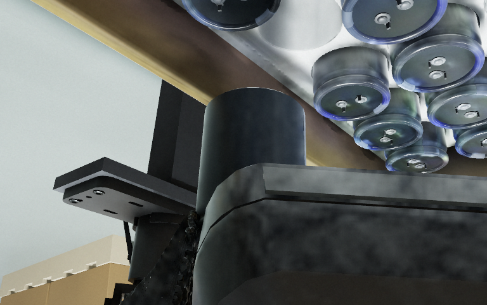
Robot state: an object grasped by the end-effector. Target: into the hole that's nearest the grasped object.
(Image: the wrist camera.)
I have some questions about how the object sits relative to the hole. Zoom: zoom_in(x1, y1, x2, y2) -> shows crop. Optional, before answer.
zoom_in(110, 0, 390, 280)
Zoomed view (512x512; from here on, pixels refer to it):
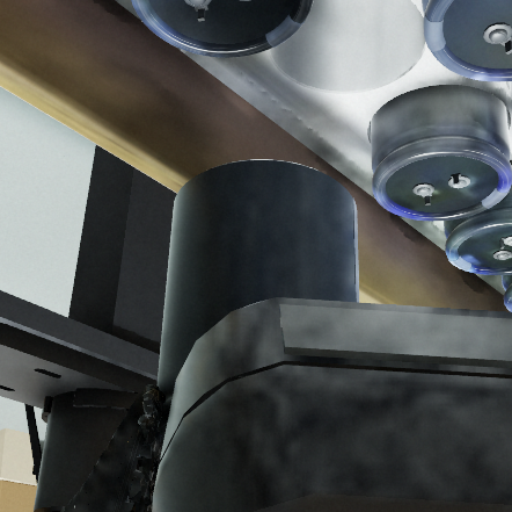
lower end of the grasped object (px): (264, 209)
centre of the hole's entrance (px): (346, 42)
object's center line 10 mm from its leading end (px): (263, 250)
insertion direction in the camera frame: [0.05, -0.90, 0.43]
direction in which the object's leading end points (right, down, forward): [0.04, -0.89, 0.46]
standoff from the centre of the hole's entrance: 55 mm
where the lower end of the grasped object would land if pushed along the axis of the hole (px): (274, 9)
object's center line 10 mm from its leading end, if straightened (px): (262, 251)
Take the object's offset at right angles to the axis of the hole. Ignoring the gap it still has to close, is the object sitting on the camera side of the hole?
Yes
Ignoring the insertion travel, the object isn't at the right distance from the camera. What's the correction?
Move it farther from the camera.
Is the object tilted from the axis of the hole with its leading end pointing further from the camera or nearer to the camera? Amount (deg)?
1 deg further
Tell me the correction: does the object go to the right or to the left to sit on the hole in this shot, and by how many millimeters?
To the right, 18 millimeters
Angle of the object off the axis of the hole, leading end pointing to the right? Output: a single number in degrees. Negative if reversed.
-1
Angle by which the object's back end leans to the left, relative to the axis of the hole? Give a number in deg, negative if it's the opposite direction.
-1
